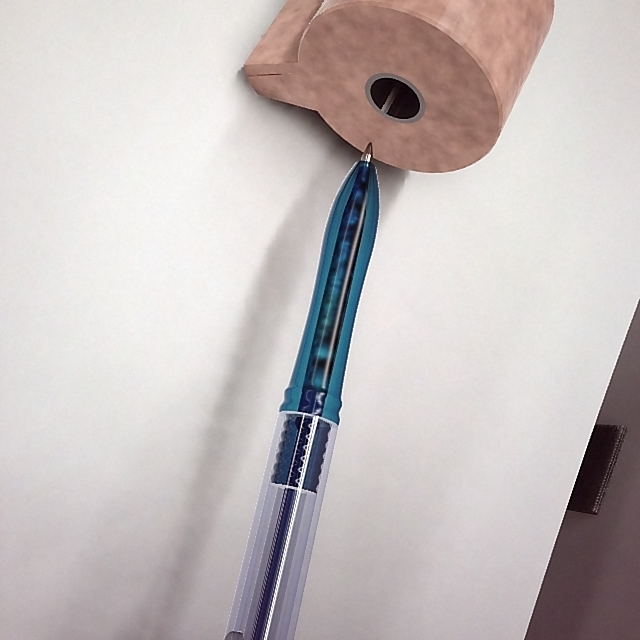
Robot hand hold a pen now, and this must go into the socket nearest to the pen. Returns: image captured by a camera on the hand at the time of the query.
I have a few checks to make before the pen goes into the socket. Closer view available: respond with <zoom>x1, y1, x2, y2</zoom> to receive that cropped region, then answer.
<zoom>240, 0, 510, 270</zoom>
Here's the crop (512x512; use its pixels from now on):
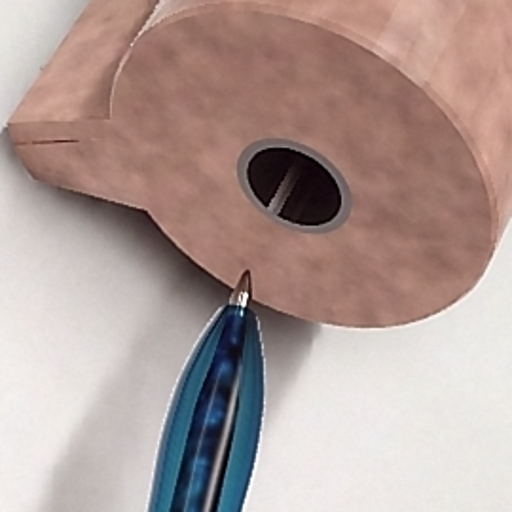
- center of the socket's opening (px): [293, 187]
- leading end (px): [247, 270]
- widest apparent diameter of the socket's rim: 103 px
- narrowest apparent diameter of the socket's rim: 67 px
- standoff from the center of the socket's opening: 11.6 mm
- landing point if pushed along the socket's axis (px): [292, 189]
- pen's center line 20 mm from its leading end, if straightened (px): [163, 421]

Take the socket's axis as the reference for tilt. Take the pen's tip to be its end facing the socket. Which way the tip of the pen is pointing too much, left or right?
It points too much to the left.

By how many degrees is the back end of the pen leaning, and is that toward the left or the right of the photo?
14.0°, toward the right.
